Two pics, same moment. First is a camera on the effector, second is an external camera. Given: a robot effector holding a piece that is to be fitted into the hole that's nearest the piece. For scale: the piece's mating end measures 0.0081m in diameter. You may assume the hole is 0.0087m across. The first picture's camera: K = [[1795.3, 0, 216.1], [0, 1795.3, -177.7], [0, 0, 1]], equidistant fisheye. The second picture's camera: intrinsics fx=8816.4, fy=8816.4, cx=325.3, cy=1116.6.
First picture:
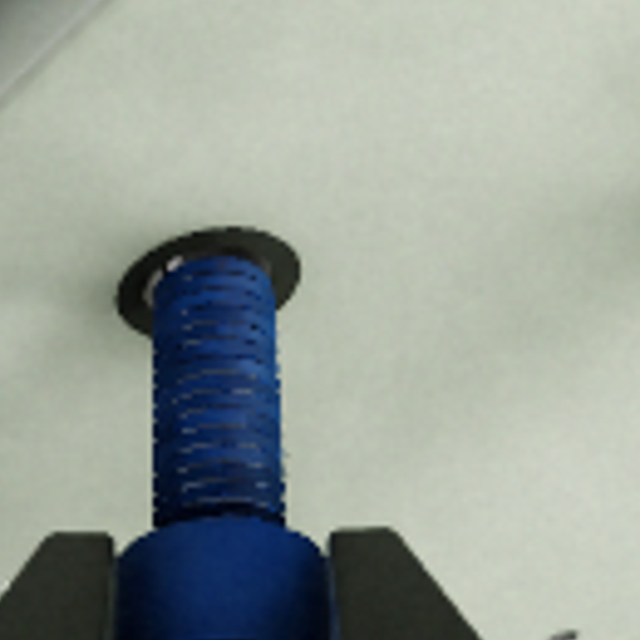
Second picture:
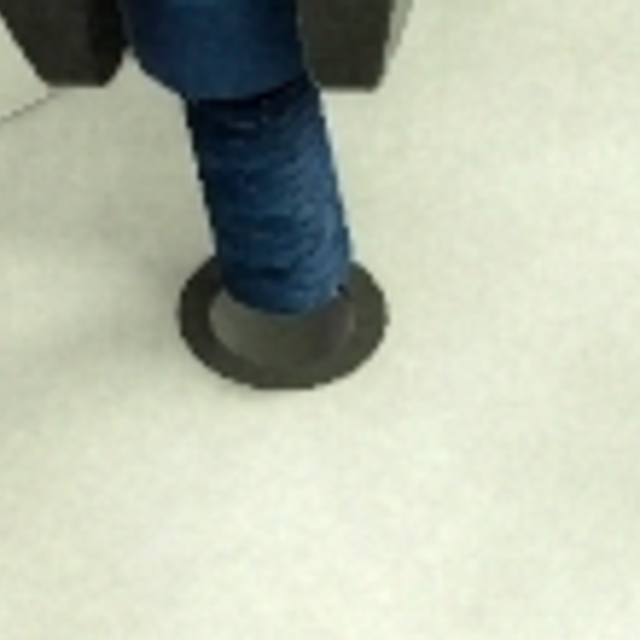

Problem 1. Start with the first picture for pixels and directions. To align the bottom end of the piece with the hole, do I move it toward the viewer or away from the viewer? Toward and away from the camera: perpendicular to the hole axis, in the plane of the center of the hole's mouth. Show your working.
The first picture: leading end at [214, 293], hole at [209, 287]
The second picture: leading end at [288, 271], hole at [282, 313]
Let g be the gap along the axis, d the offset away from the first picture's camera, and s the offset to the right in the first picture
s ≈ 0.2 mm
In the first picture it looks 0.5 mm out along the axis: 0.81 g + 0.59 d = 0.5
In the second picture it looks 2.5 mm out along the axis: 0.69 g - 0.72 d - 0.03 s = 2.5
Solving: g = 1.9 mm, d = -1.7 mm
Answer: Away
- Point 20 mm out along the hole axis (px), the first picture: [274, 540]
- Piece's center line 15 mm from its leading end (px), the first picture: [218, 488]
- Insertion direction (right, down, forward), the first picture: [-0.20, -0.61, 0.77]
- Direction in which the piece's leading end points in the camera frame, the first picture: [-0.02, -0.63, 0.78]
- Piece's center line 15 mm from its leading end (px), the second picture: [249, 92]
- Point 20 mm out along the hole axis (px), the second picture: [290, 78]
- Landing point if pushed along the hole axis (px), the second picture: [288, 293]
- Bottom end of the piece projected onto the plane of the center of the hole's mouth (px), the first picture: [208, 271]
